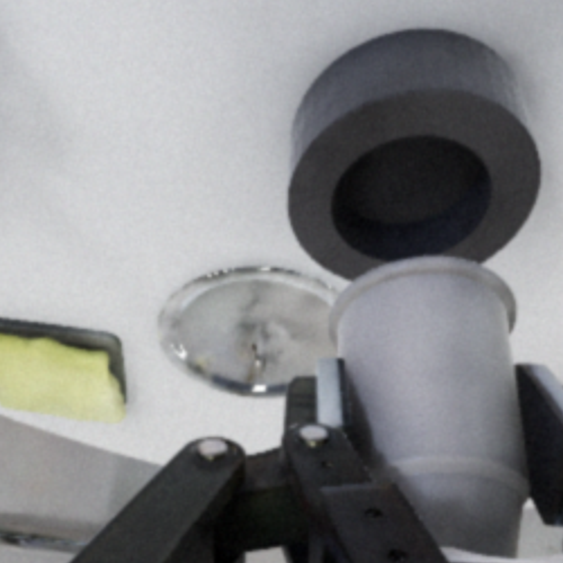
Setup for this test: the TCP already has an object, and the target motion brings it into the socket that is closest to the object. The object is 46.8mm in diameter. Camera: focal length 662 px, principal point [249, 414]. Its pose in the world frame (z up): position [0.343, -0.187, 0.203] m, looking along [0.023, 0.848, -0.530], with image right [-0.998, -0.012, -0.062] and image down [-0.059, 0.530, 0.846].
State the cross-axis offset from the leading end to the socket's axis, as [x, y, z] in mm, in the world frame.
[-4.1, 12.3, 0.0]

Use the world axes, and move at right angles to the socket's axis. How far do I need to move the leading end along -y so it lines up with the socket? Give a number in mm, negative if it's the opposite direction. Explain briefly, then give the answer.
Move right ≈ 0.4 mm, along [-0.96, -0.28, 0.00]
Move farther from the camera ≈ 13.0 mm, along [-0.28, 0.96, 0.00]
y: 0.4 × -0.28 + 13.0 × 0.96 = 12.4 mm
Answer: -12.4

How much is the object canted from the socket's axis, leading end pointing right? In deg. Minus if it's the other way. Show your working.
Leading end at [418, 317]
50 mm back along its center line: [433, 494]
If it were straight, that would be at [435, 493]
The difference has a component of 2.0 px left
At about 4.73 px/mm, that's 2.0 / 4.73 = 0.4 mm
Its back end leans asin(0.4 / 50) = 0° that way
Answer: 0

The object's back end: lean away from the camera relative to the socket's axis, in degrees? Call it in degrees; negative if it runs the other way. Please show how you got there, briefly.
If it were straight, the object would be seen about 50° from end-on
It's seen about 51° from end-on
Its back end leans 51 - 50 = 1° farther from the camera, so its leading end points closer to the camera
Answer: 1

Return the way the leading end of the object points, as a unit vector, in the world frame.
[-0.01, -0.01, -1.00]

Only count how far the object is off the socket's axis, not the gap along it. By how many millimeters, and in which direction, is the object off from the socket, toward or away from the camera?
13.0 mm toward the camera

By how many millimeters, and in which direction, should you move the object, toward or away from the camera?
13.0 mm away from the camera

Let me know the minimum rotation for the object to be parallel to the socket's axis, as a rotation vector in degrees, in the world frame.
[1, 0, 0]
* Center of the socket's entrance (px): [409, 204]
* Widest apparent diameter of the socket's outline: 163 px
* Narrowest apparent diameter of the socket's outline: 122 px
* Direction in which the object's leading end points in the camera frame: [0.07, -0.85, 0.52]
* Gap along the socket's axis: 57.7 mm
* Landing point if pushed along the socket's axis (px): [404, 171]
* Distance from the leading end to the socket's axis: 13.0 mm
